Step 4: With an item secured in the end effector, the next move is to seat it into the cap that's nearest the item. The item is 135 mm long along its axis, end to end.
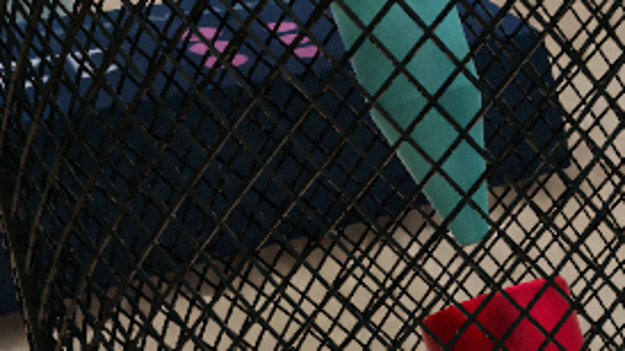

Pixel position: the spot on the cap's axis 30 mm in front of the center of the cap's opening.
(407, 41)
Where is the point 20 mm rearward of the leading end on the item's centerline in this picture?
(409, 52)
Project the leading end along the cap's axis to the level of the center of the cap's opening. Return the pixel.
(490, 288)
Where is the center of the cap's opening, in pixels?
(492, 298)
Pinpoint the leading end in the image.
(475, 243)
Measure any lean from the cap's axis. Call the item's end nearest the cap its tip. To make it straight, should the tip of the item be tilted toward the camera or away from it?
The tip should be tilted 9° toward the camera.
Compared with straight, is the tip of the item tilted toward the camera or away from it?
The tip is tilted 9° away from the camera.
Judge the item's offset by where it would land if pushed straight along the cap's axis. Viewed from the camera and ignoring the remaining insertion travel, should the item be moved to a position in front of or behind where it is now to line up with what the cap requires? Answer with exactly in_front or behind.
behind
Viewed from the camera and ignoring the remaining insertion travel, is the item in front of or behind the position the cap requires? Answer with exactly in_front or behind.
in_front
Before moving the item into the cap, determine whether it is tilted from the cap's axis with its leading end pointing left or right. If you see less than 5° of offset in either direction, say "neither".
neither
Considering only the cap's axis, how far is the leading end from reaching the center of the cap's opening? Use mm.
4.8 mm
